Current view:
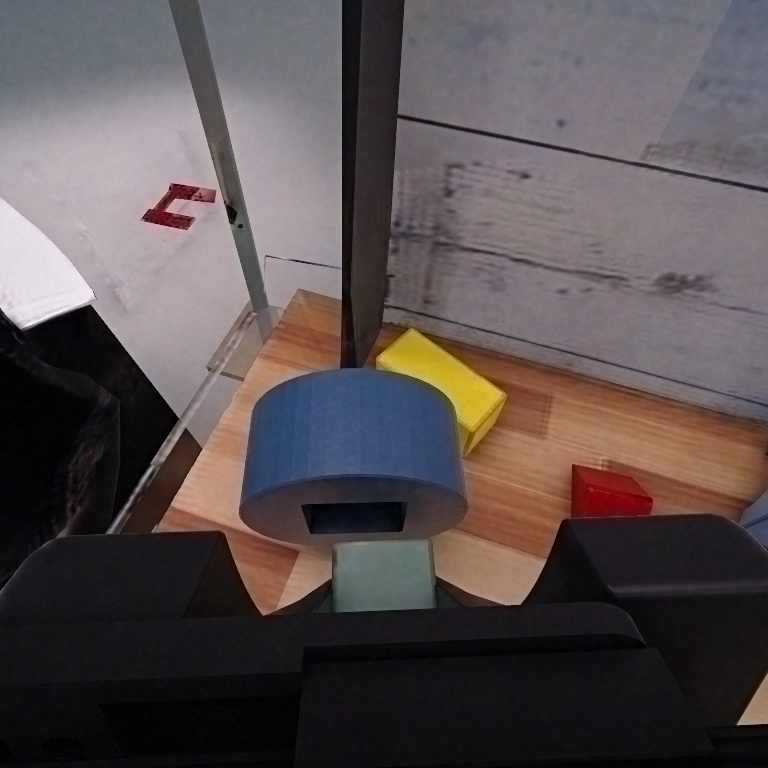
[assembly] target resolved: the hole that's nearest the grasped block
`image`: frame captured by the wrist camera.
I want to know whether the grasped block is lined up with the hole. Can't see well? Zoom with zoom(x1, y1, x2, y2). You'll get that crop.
zoom(210, 460, 500, 750)
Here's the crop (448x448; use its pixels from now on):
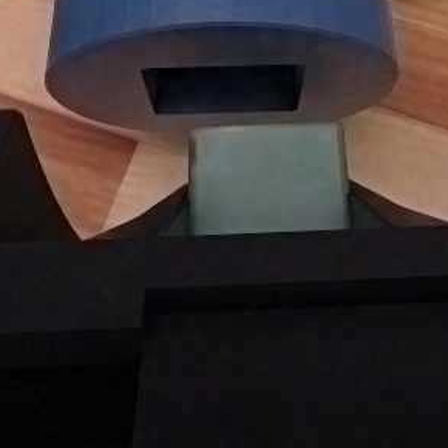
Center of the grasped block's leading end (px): [264, 135]
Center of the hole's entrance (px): [224, 91]
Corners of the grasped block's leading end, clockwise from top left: [186, 125], [344, 119], [328, 143], [195, 148]
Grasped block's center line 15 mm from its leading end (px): [267, 214]
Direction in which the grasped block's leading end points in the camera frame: [-0.04, -0.88, 0.47]

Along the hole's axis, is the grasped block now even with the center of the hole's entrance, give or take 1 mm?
No
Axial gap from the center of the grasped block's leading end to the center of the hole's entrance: 9.9 mm
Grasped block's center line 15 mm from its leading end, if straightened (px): [266, 213]
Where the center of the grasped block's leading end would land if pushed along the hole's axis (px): [262, 87]
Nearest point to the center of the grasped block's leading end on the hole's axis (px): [225, 138]

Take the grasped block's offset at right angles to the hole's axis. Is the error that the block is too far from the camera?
No

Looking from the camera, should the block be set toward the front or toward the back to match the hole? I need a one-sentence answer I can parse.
It should be set toward the back.

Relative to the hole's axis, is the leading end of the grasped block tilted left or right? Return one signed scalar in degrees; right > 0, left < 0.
0

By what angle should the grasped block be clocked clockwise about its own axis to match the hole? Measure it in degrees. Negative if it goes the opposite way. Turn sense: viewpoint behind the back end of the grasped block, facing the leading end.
0

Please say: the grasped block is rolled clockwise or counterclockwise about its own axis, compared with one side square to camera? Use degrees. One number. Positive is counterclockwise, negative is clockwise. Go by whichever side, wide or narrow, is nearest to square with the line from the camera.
-2

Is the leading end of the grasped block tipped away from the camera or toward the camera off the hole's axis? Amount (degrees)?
Toward, 5°

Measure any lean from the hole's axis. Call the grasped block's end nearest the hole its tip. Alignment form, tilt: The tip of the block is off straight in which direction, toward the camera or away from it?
The tip is off straight by 5° toward the camera.

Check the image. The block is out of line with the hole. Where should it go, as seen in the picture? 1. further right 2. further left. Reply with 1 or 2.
2

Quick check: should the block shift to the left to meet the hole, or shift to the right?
It should shift to the left.
